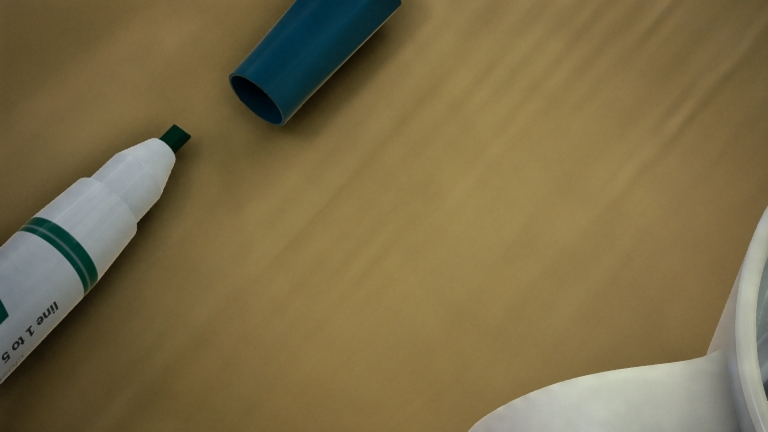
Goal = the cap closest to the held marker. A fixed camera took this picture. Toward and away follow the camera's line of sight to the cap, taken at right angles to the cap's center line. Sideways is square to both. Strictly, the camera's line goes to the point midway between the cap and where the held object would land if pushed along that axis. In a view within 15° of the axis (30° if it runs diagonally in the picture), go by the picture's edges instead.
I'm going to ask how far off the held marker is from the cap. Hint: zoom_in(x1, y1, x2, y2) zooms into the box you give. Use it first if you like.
zoom_in(50, 10, 320, 280)
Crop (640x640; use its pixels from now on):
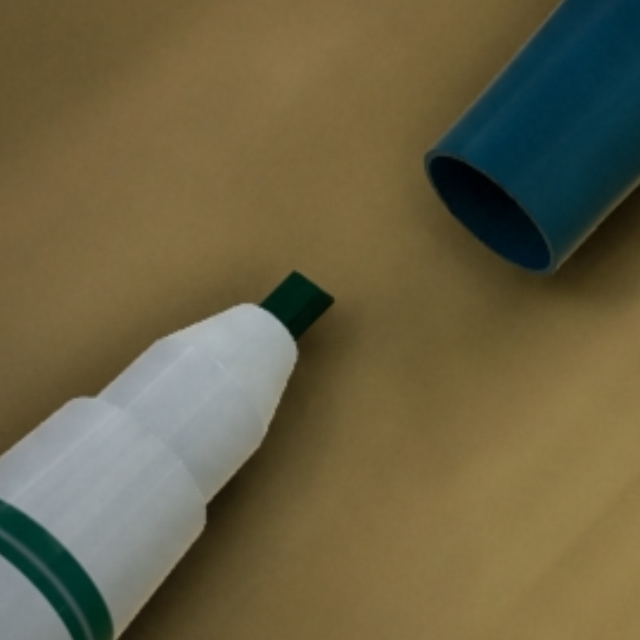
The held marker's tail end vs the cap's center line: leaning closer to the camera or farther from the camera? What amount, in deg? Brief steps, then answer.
If it were straight, the held marker would be seen about 72° from end-on
It's seen about 63° from end-on
Its tail end leans 72 - 63 = 9° closer to the camera, so its leading end points farther from the camera
Final answer: Closer, 9°
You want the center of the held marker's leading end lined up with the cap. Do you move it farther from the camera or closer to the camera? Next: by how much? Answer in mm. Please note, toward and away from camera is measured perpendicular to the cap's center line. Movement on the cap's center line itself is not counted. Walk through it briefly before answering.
Leading end at (324, 280), cap at (489, 212)
Gap along the axis ≈ 11.5 mm
Pushed straight in, it lands at (414, 185)
Its miss has a component of 31.3 px farther from the camera
Scale that way ≈ 3.94 px/mm
Offset = 31.3 / 3.94 = 7.9 mm
Final answer: Closer, 7.9 mm
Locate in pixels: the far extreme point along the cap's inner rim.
(471, 231)
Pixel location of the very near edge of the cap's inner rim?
(508, 194)
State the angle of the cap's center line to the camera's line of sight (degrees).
71°
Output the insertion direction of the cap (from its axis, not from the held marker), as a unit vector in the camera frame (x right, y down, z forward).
[0.63, -0.70, 0.33]
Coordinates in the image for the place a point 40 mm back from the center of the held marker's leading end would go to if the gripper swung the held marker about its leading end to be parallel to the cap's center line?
(3, 623)
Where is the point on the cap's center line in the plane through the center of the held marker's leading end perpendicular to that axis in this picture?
(399, 309)
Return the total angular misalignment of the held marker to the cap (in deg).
9°
